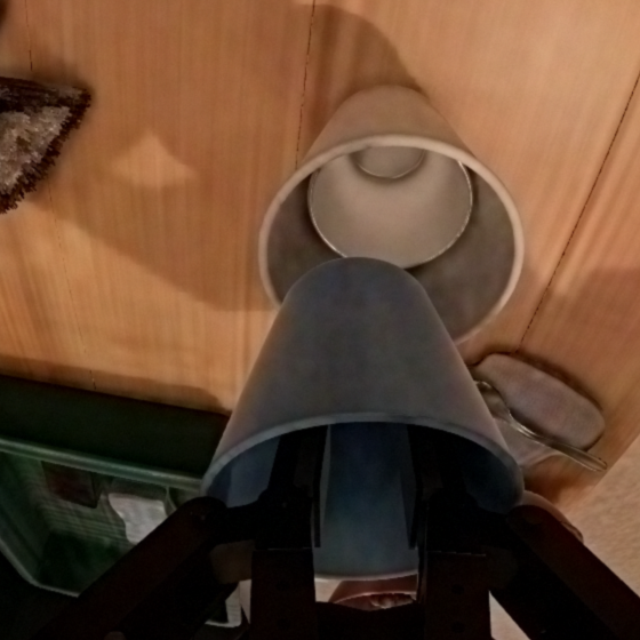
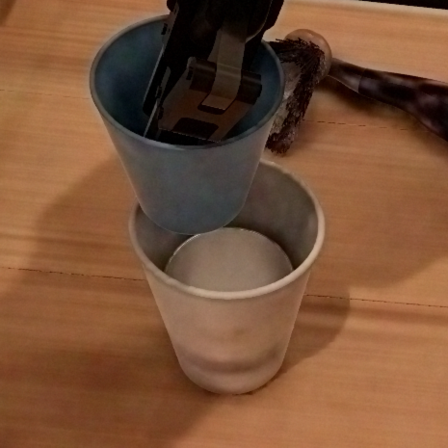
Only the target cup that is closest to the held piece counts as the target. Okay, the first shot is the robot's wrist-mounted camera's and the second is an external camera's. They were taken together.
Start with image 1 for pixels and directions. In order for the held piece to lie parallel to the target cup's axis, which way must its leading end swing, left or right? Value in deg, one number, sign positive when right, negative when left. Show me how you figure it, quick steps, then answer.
Leading end at [356, 314]
50 mm back along its center line: [359, 427]
If it were straight, that would be at [349, 427]
The difference has a component of 9.5 px right
At about 3.49 px/mm, that's 9.5 / 3.49 = 2.7 mm
Its back end leans asin(2.7 / 50) = 3° that way, so its leading end points left
So: 3

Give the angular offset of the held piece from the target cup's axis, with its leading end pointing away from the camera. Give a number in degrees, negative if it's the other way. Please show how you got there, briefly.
Leading end at [356, 314]
50 mm back along its center line: [359, 427]
If it were straight, that would be at [349, 427]
The difference has a component of 0.9 px toward the camera
At about 2.15 px/mm, that's 0.9 / 2.15 = 0.4 mm
Its back end leans asin(0.4 / 50) = 0° that way
So: 0

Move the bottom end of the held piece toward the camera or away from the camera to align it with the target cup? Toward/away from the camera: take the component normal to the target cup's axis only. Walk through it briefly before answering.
Image 1: leading end at [356, 314], target cup at [391, 265]
Image 2: leading end at [192, 194], target cup at [227, 221]
Let g be the gap along the axis, d the offset away from image 1's camera, and s the offset to the right in image 1
s ≈ -11.7 mm
In image 1 it looks 16.8 mm out along the axis: 0.58 g + 0.82 d + 0.04 s = 16.8
In image 2 it looks -16.8 mm across the axis (right is positive): -1.0 d + 0.01 s = -16.8
Solving: g = 6.2 mm, d = 16.7 mm
So: Toward

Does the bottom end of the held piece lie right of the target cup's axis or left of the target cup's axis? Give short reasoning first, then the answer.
Leading end at [356, 314], target cup at [391, 265]
Gap along the axis ≈ 6.5 mm
Pushed straight in, it lands at [356, 302]
Its miss has a component of 33.7 px left
Scale that way ≈ 2.88 px/mm
Offset = 33.7 / 2.88 = 11.7 mm
So: Left
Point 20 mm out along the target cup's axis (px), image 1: [391, 302]
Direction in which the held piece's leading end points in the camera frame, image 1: [-0.02, -0.73, 0.68]
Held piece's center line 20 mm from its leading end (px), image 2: [191, 167]
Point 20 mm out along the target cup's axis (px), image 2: [227, 193]
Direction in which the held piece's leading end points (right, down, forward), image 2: [-0.10, 0.65, 0.75]
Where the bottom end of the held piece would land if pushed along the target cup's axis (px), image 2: [193, 203]

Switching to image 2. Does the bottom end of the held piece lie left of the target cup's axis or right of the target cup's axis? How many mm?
16.5 mm left

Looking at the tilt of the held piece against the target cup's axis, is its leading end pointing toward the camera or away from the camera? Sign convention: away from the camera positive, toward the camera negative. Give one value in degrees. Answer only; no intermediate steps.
3

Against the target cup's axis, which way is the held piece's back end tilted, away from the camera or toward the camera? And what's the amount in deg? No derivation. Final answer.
3 deg toward
